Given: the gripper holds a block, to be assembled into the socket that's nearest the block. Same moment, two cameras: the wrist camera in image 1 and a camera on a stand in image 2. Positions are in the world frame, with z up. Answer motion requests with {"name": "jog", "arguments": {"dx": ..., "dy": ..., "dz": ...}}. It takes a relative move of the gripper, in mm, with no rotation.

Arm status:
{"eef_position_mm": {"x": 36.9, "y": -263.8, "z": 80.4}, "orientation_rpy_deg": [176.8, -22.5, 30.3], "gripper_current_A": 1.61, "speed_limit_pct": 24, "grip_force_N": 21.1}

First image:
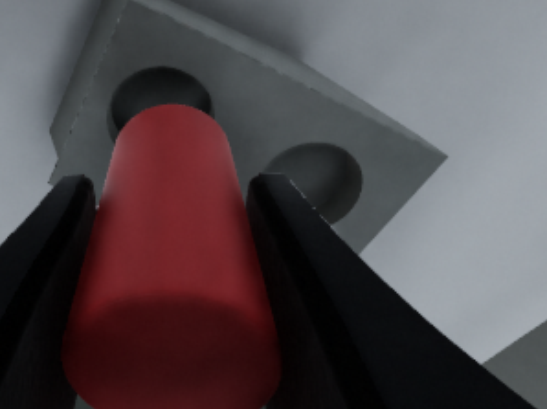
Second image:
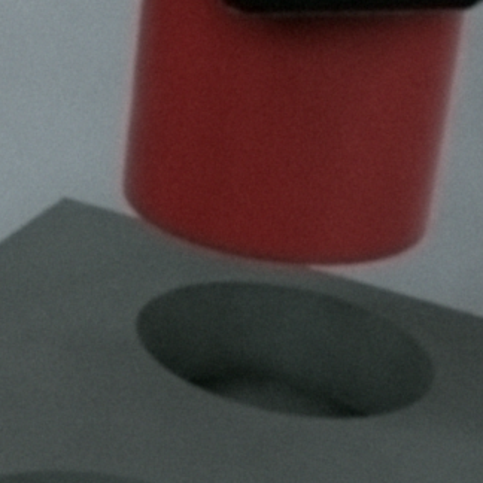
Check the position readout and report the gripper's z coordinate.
80.4
